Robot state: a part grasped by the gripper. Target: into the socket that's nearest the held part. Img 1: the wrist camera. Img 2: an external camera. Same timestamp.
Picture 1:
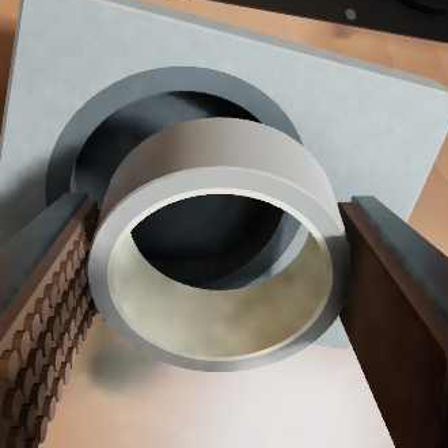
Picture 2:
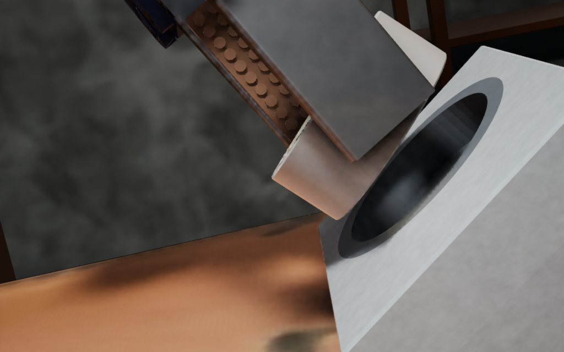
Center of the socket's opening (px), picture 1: (181, 196)
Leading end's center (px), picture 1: (219, 221)
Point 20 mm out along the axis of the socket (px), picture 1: (189, 244)
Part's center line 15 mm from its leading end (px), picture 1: (220, 270)
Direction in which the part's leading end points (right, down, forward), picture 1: [0.00, -0.51, 0.86]
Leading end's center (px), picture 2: (390, 137)
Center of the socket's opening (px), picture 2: (416, 166)
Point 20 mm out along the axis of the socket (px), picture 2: (355, 112)
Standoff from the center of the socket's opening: 11 mm
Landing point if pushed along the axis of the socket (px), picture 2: (425, 167)
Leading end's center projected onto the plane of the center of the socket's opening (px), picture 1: (212, 197)

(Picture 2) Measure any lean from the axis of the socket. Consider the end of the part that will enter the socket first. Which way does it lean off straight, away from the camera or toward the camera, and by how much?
Toward the camera, 6°

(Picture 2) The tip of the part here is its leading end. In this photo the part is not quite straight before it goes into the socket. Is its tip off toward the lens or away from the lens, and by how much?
Toward the lens, 6°

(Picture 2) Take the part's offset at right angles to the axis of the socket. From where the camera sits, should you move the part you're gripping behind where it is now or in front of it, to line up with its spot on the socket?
Behind

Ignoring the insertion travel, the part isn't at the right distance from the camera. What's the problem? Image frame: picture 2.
It's too close to the camera.

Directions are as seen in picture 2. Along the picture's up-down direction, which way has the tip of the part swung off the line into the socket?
Upward

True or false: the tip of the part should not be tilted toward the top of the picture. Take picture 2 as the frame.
True

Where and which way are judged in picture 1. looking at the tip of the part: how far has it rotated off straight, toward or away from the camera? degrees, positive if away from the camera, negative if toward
-5°
